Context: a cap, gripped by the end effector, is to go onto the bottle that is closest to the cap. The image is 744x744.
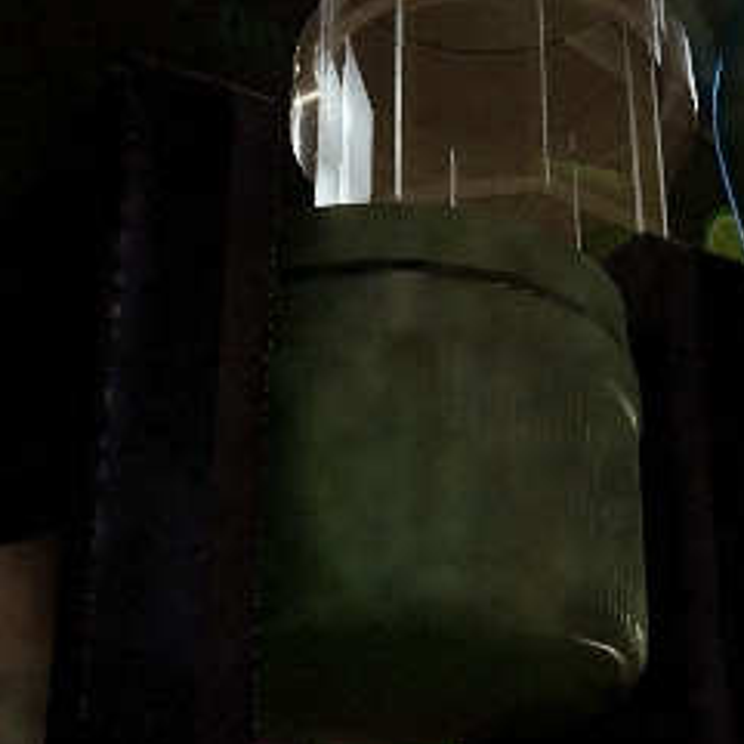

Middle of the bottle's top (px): (497, 282)
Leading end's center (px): (390, 323)
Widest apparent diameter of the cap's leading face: 474 px
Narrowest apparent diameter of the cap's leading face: 222 px
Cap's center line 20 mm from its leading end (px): (388, 690)
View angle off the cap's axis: 62°
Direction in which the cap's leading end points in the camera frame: [-0.03, -0.89, 0.46]
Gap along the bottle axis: 4.9 mm
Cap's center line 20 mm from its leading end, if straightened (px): (385, 681)
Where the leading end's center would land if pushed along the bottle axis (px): (390, 247)

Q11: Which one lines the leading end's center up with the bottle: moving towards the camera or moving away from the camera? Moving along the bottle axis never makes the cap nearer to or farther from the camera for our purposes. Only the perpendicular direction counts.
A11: Away

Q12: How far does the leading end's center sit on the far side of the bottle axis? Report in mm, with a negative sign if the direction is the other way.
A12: -3.5

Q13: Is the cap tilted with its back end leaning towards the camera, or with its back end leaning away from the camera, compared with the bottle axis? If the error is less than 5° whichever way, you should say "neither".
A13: neither
